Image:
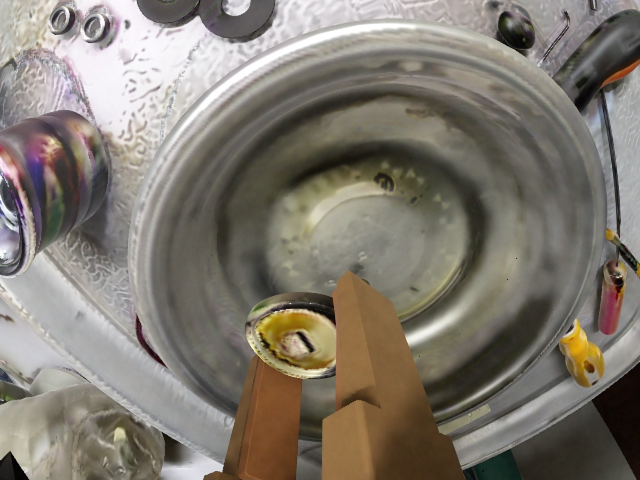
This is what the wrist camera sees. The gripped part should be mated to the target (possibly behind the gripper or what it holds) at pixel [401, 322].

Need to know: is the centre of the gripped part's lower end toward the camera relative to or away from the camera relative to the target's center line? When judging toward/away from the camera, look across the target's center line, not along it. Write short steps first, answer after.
Leading end at [303, 333], target at [401, 322]
Gap along the axis ≈ 4.1 mm
Pushed straight in, it lands at [303, 321]
Its miss has a component of 20.1 px toward the camera
Scale that way ≈ 2.76 px/mm
Offset = 20.1 / 2.76 = 7.3 mm
So: toward
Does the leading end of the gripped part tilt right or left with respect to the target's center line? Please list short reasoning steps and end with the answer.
Leading end at [303, 333]
10 mm back along its center line: [301, 364]
If it were straight, that would be at [304, 364]
The difference has a component of 2.8 px left
At about 4.47 px/mm, that's 2.8 / 4.47 = 0.6 mm
Its tail end leans asin(0.6 / 10) = 3° that way, so its leading end points right
So: right
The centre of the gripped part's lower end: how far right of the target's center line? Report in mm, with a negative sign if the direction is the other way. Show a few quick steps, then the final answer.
Leading end at [303, 333], target at [401, 322]
Gap along the axis ≈ 4.1 mm
Pushed straight in, it lands at [303, 321]
Its miss has a component of 97.2 px left
Scale that way ≈ 3.9 px/mm
Offset = 97.2 / 3.9 = 24.9 mm
So: -24.9
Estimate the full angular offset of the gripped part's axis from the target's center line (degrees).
4
